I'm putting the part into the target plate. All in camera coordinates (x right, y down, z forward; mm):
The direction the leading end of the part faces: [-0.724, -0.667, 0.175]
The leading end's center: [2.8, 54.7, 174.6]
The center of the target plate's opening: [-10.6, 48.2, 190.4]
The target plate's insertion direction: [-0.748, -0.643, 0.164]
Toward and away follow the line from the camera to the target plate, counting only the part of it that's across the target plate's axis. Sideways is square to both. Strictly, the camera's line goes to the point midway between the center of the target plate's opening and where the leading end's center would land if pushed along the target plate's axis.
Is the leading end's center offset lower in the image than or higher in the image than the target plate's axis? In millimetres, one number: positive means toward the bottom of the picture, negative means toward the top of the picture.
-0.8
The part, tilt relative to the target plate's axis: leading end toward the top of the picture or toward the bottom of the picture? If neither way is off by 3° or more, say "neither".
neither
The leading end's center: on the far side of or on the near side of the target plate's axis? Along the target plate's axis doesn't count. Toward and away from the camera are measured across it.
Near side
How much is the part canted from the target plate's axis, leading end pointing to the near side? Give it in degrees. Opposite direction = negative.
-0.2
